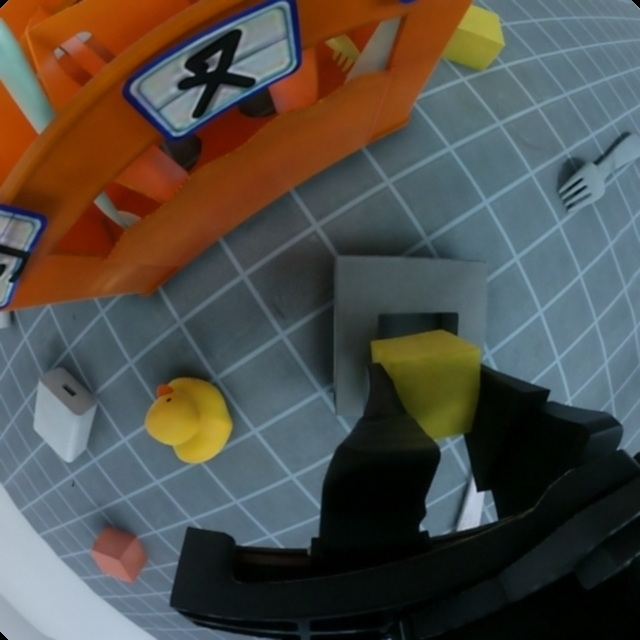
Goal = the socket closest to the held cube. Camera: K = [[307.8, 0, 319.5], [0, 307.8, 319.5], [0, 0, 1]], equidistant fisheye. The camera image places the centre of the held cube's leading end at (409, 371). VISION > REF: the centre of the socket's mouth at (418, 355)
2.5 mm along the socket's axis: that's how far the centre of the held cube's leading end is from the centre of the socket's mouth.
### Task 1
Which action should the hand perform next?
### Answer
Turn the held cube 7 degrees clockwise, as seen from its rear end. Move the held cube 4.5 mm to the right and 7.0 mm toward the top of the picture. Then guide it straight in.
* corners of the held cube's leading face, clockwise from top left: (369, 338), (442, 329), (443, 400), (375, 412)
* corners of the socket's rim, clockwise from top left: (377, 312), (458, 312), (452, 394), (374, 397)
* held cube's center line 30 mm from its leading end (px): (432, 395)
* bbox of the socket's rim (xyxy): [374, 312, 458, 397]
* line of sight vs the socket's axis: 22 degrees
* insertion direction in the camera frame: [0.02, -0.11, 0.99]
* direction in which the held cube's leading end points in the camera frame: [-0.01, -0.14, 0.99]
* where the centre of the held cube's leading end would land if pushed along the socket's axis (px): (407, 370)
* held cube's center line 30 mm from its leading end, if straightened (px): (430, 394)
